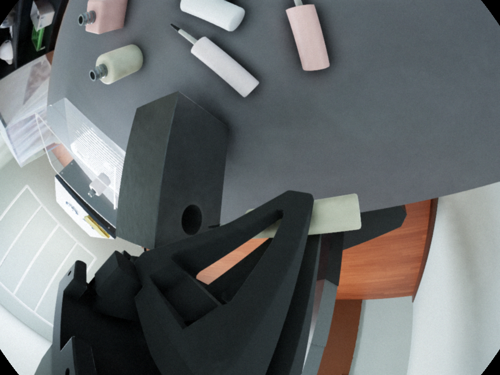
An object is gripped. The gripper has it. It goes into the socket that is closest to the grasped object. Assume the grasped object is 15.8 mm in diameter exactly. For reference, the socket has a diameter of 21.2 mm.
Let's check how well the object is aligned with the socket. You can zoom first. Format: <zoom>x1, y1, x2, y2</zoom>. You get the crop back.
<zoom>120, 140, 310, 330</zoom>
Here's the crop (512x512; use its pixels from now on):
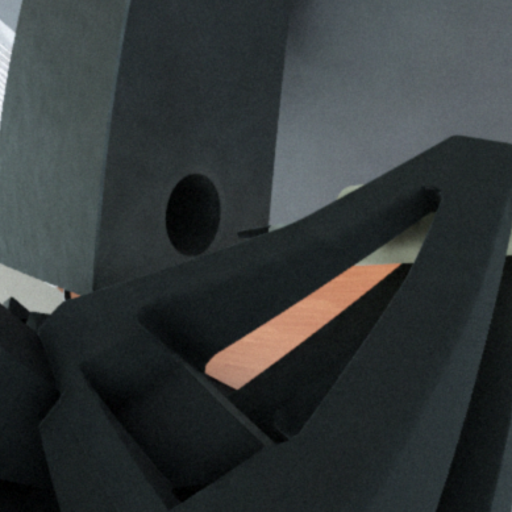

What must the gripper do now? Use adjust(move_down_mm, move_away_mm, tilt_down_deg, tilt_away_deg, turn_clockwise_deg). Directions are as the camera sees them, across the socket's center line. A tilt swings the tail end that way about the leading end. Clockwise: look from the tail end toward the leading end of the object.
adjust(-3.1, 3.6, 9, 7, 0)
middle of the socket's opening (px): (194, 215)
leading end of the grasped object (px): (239, 234)
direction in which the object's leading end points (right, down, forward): [-0.85, 0.17, 0.50]
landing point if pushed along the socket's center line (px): (183, 225)
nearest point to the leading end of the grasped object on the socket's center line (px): (250, 222)
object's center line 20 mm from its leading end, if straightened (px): (315, 245)
